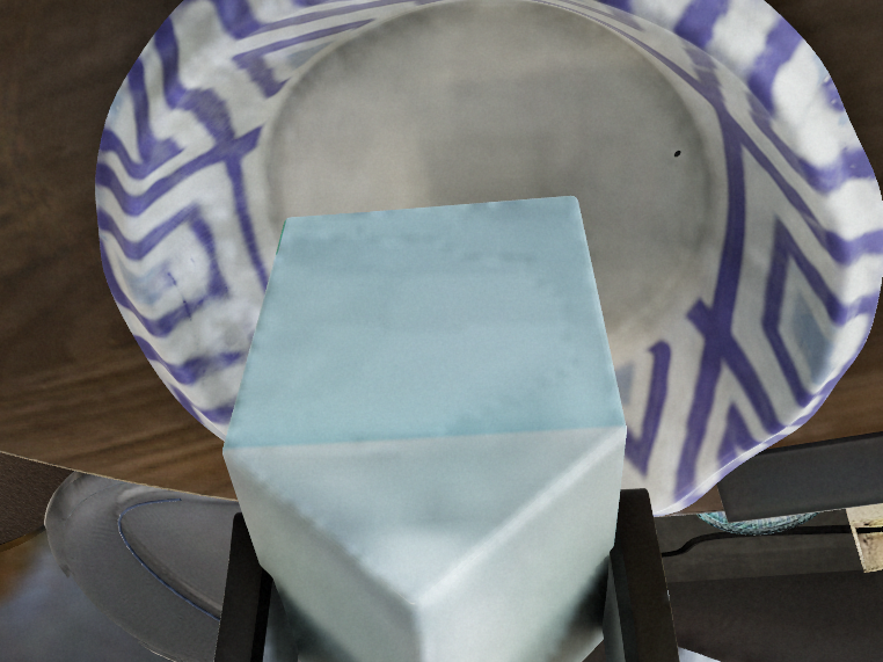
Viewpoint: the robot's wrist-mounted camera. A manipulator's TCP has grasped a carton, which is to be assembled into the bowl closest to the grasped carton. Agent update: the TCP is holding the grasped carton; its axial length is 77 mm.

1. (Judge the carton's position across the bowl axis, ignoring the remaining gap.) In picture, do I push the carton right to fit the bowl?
Yes
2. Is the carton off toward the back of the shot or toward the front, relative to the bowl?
Toward the front
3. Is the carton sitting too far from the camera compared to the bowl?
No
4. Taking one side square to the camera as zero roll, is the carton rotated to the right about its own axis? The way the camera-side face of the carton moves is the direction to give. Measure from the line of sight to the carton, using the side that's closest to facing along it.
No
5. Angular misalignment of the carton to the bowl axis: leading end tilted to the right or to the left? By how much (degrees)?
6° left
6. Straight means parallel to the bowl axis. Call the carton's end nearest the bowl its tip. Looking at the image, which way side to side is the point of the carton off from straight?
Left
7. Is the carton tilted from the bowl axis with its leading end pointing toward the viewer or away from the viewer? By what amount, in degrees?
1° away
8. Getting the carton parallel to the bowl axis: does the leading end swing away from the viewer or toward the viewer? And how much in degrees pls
1° toward
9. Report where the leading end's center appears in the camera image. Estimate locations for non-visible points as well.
(442, 318)
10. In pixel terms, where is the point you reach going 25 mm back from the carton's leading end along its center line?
(441, 413)
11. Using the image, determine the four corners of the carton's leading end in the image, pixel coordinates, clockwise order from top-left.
(285, 211), (578, 192), (573, 405), (333, 417)
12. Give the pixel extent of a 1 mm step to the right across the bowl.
5.1
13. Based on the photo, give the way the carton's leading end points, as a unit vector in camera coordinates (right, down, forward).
[0.01, -0.65, 0.76]
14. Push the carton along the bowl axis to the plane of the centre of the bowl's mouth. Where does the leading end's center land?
(445, 301)
